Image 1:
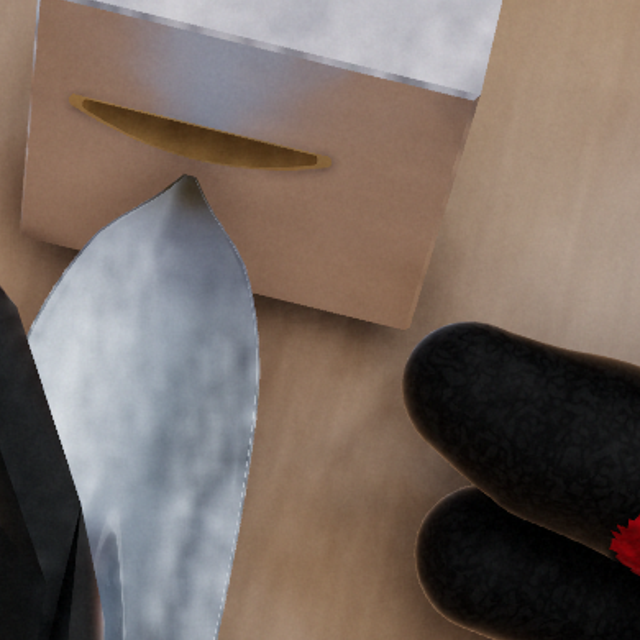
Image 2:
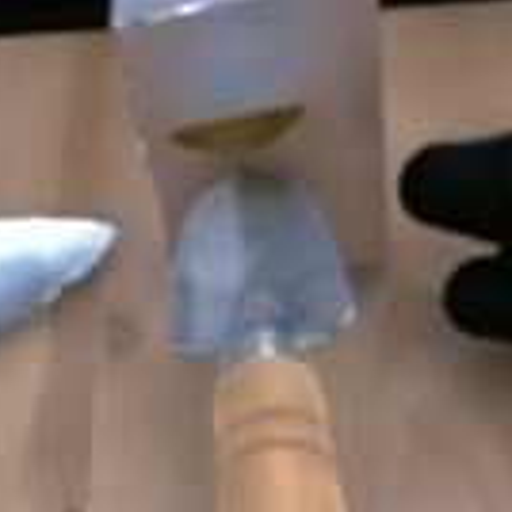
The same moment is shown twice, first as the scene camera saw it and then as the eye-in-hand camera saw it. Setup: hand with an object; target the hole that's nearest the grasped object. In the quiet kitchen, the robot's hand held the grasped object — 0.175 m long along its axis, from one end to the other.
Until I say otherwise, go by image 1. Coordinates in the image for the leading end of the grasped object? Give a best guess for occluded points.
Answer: (189, 176)
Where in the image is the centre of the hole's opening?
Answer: (198, 142)
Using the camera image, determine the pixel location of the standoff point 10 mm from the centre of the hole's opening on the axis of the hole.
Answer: (178, 217)
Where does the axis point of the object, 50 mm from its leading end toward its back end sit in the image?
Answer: (96, 544)
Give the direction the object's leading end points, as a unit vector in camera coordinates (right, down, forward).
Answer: [0.20, -0.84, 0.50]
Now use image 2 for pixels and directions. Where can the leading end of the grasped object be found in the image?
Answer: (242, 166)
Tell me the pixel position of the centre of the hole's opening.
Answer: (238, 135)
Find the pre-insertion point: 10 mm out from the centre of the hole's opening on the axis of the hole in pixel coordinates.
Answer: (240, 161)
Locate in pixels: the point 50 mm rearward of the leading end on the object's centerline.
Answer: (255, 293)
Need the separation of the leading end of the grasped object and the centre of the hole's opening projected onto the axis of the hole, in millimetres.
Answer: 1.4 mm
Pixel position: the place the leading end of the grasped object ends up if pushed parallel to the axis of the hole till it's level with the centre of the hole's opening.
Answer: (242, 163)
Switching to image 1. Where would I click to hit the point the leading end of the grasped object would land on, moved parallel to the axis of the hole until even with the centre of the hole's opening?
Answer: (192, 165)
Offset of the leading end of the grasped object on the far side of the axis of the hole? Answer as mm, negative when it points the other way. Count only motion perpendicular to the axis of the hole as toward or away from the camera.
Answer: 6.4
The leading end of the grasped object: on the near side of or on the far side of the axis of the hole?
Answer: Far side
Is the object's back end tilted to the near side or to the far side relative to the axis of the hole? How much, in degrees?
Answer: Near side, 5°
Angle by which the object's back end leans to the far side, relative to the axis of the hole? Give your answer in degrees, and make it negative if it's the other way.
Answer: -5
